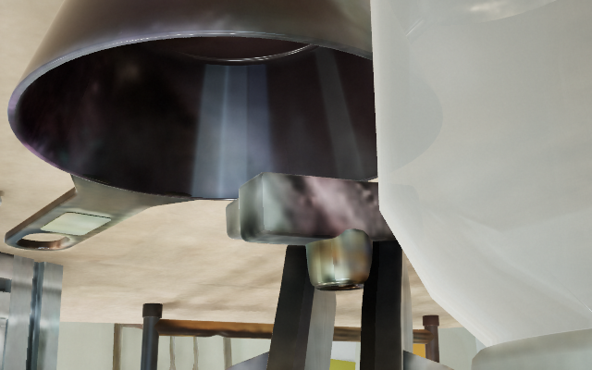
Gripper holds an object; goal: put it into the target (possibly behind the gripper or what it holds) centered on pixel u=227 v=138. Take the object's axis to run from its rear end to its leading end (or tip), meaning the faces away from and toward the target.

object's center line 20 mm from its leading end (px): (325, 289)
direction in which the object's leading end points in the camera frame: [-0.08, -0.96, 0.27]
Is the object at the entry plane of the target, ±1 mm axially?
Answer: no
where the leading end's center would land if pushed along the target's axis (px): (314, 135)
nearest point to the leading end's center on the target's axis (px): (227, 196)
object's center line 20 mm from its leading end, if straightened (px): (320, 289)
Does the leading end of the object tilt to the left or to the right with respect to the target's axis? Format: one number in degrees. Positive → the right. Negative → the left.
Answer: -3
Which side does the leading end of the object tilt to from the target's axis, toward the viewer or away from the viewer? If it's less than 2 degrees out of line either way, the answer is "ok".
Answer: toward
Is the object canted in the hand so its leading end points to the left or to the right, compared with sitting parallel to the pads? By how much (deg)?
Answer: left, 5 degrees
